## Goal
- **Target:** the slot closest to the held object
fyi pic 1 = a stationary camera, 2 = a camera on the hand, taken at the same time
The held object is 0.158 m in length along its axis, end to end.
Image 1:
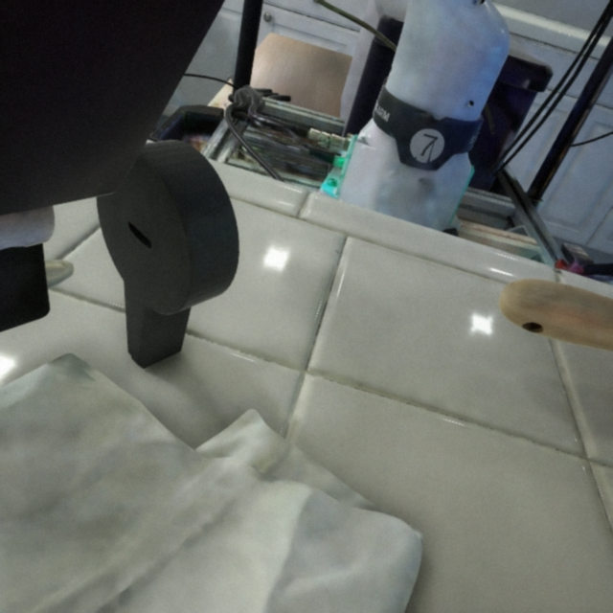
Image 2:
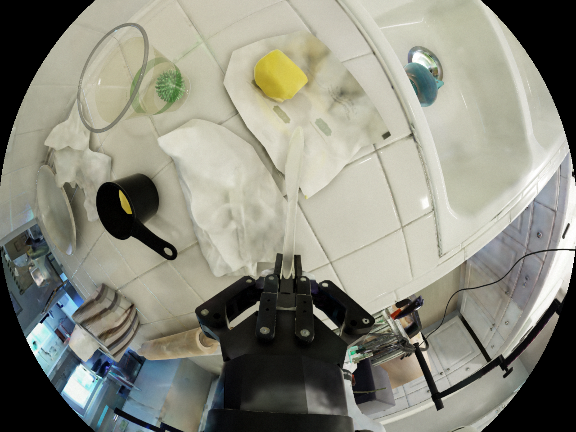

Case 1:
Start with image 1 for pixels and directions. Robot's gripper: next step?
Shift the held object 3 mm up in the image and 2 mm toward the camera. Then push it straight in.
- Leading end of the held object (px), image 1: (73, 266)
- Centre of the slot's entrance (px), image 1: (139, 235)
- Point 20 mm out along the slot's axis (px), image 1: (68, 254)
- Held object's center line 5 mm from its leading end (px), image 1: (53, 272)
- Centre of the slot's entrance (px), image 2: (285, 293)
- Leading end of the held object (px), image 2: (286, 278)
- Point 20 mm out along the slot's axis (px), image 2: (286, 280)
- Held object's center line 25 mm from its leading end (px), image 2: (287, 260)
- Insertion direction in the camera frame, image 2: [-0.05, 0.93, 0.38]
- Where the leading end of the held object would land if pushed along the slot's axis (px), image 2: (285, 290)
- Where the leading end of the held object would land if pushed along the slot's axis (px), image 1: (139, 247)
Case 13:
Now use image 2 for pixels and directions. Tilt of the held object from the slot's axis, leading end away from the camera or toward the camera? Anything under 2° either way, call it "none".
none
